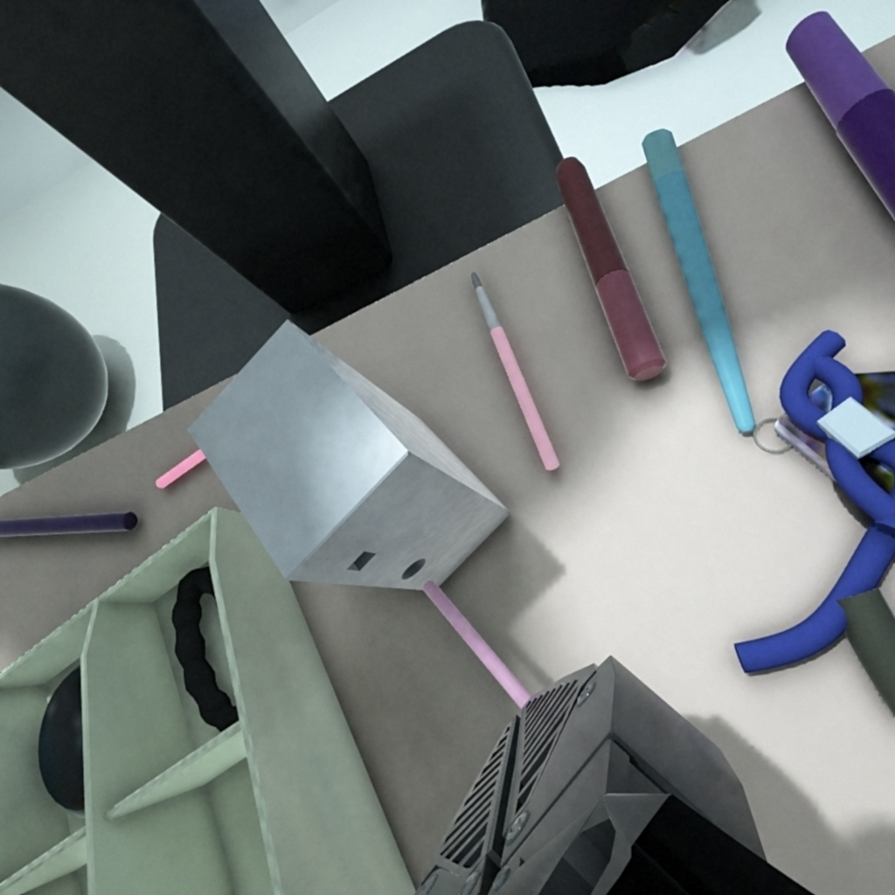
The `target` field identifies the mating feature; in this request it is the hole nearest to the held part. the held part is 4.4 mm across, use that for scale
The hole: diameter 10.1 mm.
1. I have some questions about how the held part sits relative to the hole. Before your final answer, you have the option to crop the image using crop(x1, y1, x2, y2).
crop(400, 560, 520, 680)
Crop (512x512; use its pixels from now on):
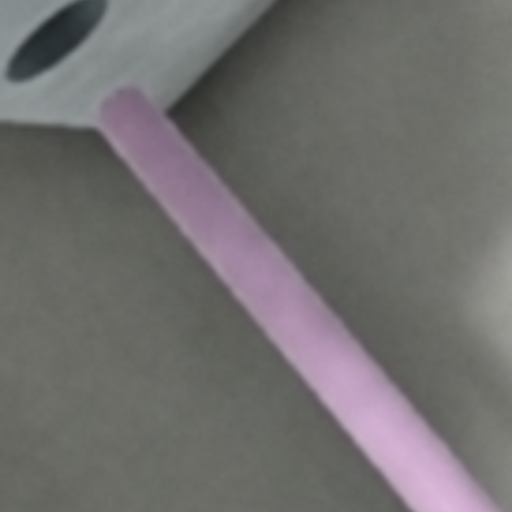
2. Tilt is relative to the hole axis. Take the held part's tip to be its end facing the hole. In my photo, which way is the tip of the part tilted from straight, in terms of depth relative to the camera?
Away from the camera
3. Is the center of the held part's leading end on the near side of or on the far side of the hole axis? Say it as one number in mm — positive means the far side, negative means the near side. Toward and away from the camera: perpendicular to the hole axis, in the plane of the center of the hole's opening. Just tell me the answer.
0.7
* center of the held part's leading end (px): (114, 101)
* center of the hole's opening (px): (57, 38)
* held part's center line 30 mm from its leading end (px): (359, 394)
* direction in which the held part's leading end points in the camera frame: [-0.60, -0.54, 0.59]
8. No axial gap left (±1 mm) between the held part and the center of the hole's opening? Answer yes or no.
no
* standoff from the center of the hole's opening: 6.8 mm
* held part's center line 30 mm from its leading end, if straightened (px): (366, 414)
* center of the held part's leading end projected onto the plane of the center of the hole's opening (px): (63, 37)
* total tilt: 10°
